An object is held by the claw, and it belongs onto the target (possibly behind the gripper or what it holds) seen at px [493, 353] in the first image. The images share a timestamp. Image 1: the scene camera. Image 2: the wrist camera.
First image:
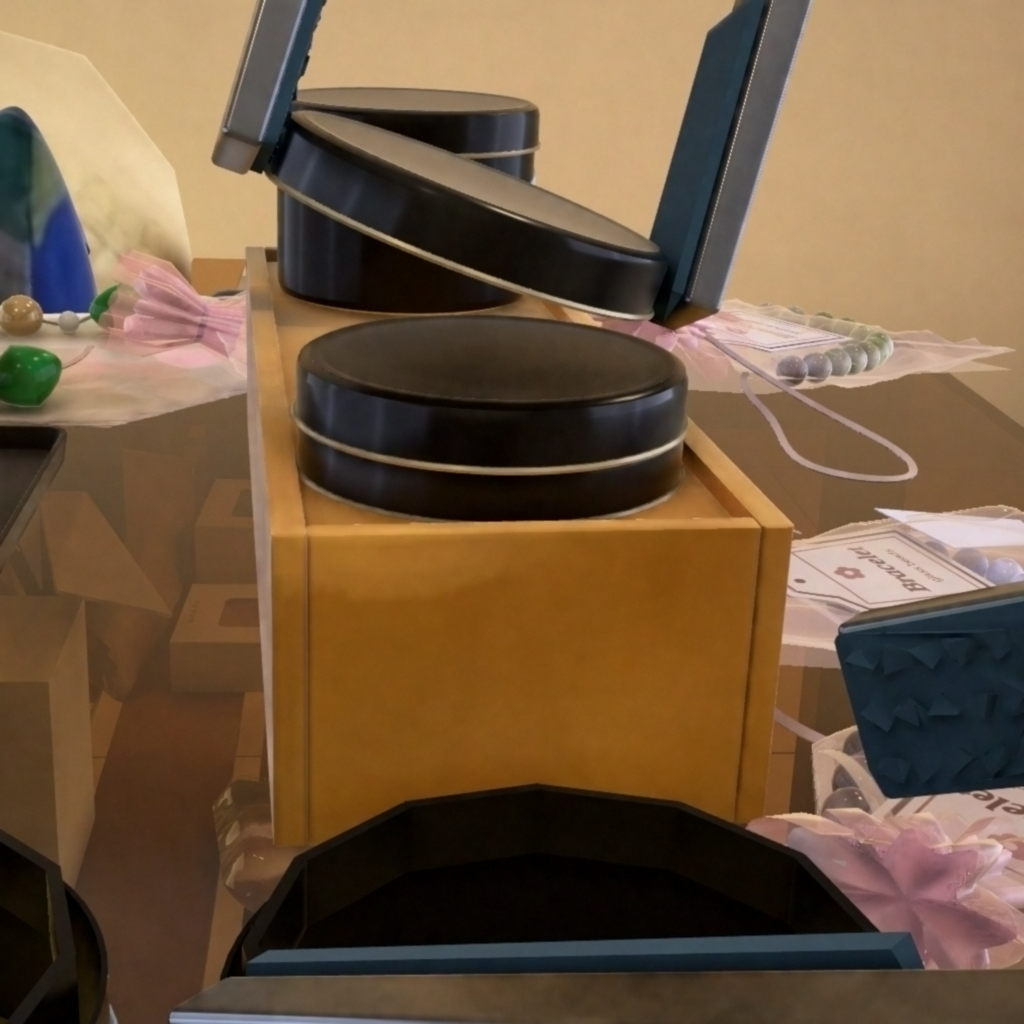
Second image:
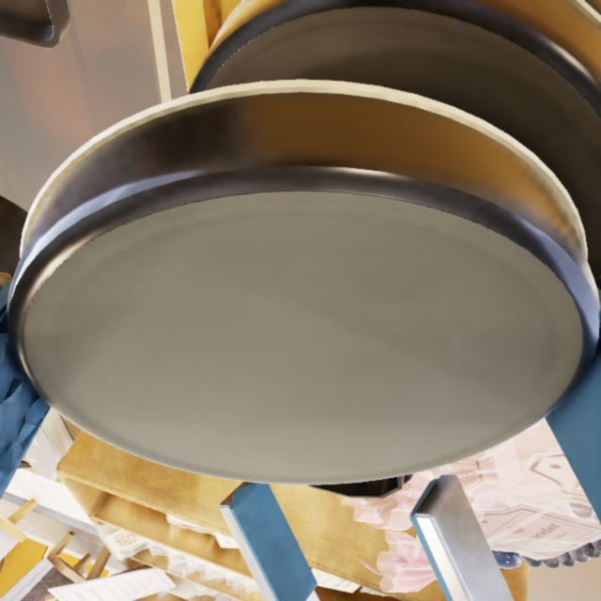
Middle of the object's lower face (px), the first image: (460, 241)
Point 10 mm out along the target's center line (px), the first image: (495, 294)
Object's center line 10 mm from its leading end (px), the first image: (482, 183)
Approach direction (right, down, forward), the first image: [-0.04, 0.94, 0.33]
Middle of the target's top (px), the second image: (385, 223)
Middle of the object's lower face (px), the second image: (302, 315)
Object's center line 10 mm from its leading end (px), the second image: (302, 384)
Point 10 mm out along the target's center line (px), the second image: (367, 274)
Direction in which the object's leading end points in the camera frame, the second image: [0.01, -0.79, 0.61]
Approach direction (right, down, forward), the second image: [0.32, -0.75, 0.58]
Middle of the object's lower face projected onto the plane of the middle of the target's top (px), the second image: (344, 216)
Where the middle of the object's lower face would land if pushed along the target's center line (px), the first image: (457, 354)

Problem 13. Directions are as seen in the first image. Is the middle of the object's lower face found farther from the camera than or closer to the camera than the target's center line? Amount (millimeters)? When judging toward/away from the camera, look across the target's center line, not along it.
1 mm closer

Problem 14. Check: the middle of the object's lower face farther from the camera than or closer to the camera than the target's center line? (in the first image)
Closer

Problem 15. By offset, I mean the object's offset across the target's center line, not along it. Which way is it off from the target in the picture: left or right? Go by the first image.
Left

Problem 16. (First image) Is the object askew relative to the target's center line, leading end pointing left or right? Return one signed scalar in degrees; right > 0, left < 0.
-18

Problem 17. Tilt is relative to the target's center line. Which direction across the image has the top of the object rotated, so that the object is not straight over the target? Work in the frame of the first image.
Right

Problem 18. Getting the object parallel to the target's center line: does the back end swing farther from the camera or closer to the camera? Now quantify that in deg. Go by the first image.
2° closer

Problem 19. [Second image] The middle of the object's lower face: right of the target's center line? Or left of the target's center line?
Left
